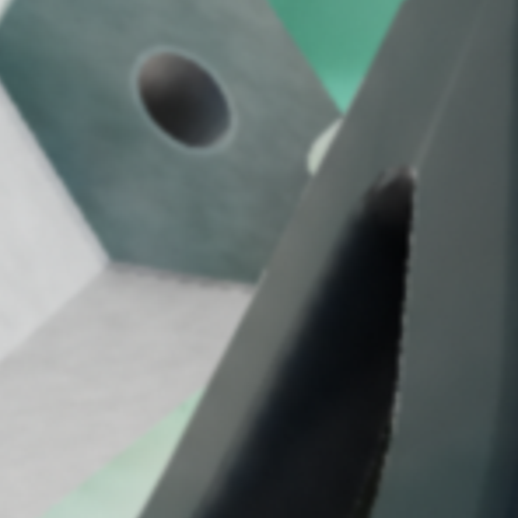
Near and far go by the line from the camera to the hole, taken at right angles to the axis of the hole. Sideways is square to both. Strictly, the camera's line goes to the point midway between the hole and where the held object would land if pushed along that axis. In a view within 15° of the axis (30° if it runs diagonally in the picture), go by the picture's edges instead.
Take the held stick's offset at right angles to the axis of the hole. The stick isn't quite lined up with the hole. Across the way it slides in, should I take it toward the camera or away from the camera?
away
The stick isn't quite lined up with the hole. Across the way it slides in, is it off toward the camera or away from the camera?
toward
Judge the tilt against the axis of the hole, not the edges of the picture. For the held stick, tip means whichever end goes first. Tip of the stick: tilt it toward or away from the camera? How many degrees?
Toward, 8.6°
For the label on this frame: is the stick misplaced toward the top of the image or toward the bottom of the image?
Bottom
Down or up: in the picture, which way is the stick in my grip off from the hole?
down
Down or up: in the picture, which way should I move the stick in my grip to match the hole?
up
